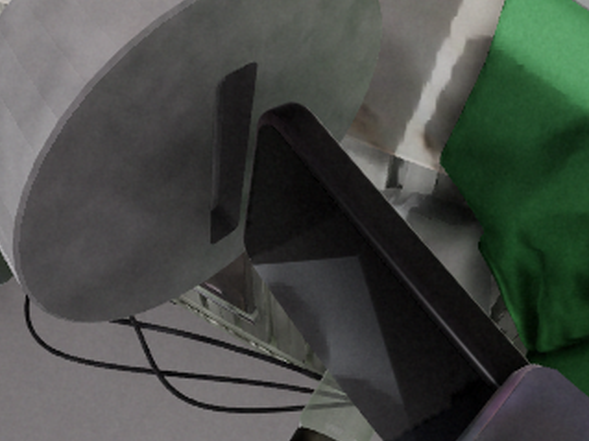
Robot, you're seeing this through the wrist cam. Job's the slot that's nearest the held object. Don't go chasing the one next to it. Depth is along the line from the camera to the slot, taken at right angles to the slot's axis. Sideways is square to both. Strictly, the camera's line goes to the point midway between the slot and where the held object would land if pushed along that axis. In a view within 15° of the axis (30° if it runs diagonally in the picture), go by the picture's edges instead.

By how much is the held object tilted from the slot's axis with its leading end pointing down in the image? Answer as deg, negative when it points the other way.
-9
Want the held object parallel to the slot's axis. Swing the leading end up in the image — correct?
no
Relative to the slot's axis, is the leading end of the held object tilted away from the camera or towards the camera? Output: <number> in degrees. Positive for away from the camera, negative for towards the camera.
+4
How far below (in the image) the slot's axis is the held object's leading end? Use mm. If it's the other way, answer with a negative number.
-3.9
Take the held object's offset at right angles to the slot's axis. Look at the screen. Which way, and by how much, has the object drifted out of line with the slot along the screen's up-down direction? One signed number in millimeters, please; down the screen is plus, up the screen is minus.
-3.9 mm
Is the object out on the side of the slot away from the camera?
Yes
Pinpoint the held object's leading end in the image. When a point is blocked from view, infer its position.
(259, 180)
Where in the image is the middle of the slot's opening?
(229, 170)
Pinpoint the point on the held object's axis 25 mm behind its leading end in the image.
(311, 251)
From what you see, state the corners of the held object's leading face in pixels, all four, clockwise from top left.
(255, 108), (287, 96), (262, 229), (239, 240)
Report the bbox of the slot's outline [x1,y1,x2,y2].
[210, 58, 258, 247]
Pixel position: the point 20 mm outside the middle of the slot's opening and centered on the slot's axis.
(278, 219)
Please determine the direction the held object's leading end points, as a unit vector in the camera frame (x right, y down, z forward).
[-0.58, -0.65, 0.49]
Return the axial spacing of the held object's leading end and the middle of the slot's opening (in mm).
7.6
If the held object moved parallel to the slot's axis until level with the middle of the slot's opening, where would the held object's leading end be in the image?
(241, 163)
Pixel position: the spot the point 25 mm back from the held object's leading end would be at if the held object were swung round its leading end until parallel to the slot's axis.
(324, 241)
